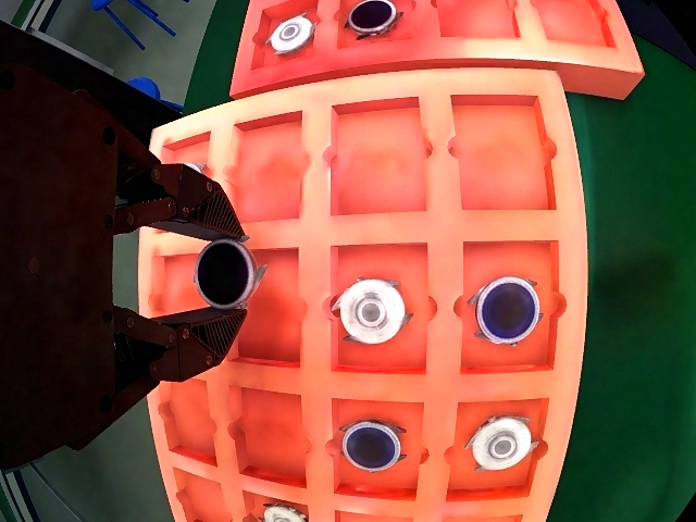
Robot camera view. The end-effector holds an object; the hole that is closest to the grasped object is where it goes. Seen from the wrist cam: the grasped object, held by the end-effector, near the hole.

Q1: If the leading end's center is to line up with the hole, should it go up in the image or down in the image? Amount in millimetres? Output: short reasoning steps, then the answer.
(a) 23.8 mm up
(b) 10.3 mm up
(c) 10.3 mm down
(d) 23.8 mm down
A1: Leading end at (230, 274), hole at (259, 308)
Gap along the axis ≈ 29.2 mm
Pushed straight in, it lands at (254, 273)
Its miss has a component of 34.7 px up in the image
Scale that way ≈ 1.46 px/mm
Offset = 34.7 / 1.46 = 23.8 mm
Answer: d
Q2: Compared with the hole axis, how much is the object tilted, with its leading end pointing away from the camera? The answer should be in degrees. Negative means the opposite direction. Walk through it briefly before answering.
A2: Leading end at (230, 274)
10 mm back along its center line: (221, 273)
If it were straight, that would be at (220, 274)
The difference has a component of 1.5 px toward the camera
At about 1.34 px/mm, that's 1.5 / 1.34 = 1.1 mm
Its tail end leans asin(1.1 / 10) = 6° that way, so its leading end points away from the camera
Answer: 6
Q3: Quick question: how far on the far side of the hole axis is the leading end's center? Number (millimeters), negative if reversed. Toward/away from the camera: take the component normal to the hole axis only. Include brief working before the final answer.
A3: Leading end at (230, 274), hole at (259, 308)
Gap along the axis ≈ 29.2 mm
Pushed straight in, it lands at (254, 273)
Its miss has a component of 1.3 px away from the camera
Scale that way ≈ 1.23 px/mm
Offset = 1.3 / 1.23 = 1.1 mm
Answer: 1.1
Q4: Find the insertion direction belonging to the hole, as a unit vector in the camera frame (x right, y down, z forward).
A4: [0.27, 0.03, 0.96]
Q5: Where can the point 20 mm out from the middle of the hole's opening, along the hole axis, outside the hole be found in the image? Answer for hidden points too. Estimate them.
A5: (243, 311)
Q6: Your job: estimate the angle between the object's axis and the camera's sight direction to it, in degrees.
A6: 30
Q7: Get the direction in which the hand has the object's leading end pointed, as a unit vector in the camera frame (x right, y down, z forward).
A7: [0.16, 0.05, 0.99]
